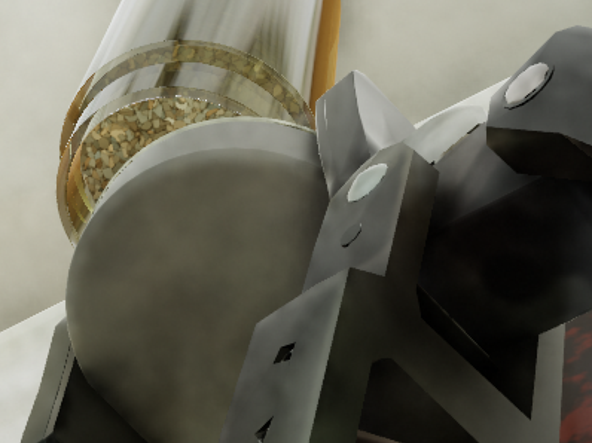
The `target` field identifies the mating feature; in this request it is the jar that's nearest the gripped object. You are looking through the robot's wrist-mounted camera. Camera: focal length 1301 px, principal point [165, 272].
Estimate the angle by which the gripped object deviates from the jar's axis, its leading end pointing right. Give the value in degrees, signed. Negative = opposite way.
2

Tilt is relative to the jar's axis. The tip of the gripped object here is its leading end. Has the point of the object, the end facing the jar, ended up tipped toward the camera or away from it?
Away from it

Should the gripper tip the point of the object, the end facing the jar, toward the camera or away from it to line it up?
Toward the camera

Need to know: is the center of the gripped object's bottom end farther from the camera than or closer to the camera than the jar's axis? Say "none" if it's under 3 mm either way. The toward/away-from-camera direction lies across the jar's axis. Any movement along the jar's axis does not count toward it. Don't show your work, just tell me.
Closer
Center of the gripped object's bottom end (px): [248, 278]
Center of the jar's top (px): [180, 205]
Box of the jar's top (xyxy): [56, 87, 308, 311]
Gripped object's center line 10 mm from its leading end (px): [240, 309]
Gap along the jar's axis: 25 mm
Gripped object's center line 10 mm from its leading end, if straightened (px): [240, 319]
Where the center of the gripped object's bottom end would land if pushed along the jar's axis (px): [263, 188]
